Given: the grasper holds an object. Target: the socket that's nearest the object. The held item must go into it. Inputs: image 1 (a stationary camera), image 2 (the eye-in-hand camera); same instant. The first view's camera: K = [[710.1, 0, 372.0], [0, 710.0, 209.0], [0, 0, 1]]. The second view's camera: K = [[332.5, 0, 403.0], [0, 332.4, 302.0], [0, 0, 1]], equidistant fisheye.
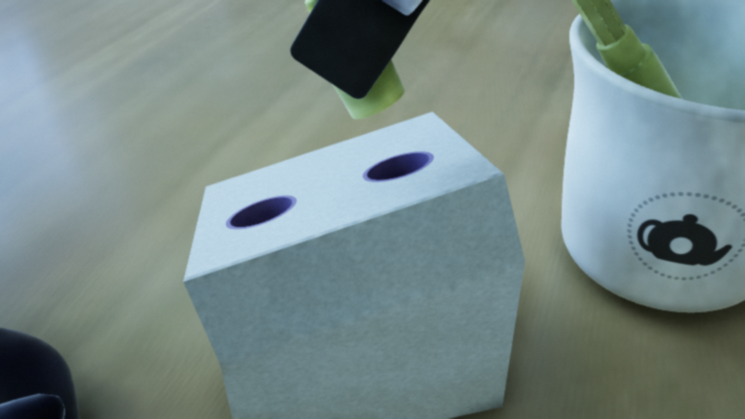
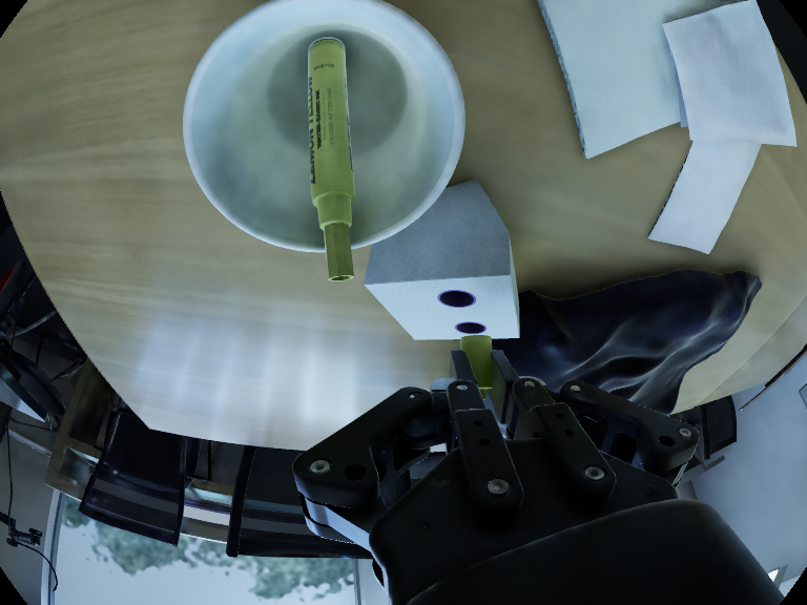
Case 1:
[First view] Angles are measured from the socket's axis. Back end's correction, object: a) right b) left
a
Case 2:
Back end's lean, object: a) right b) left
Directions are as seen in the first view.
b
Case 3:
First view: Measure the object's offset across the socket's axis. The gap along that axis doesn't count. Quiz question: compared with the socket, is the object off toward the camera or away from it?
Toward it
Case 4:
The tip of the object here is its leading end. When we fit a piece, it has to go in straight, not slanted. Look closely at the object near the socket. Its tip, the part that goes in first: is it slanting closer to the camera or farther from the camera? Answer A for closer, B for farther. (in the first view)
B
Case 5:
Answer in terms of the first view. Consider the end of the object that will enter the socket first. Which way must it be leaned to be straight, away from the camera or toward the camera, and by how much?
Toward the camera, 4°
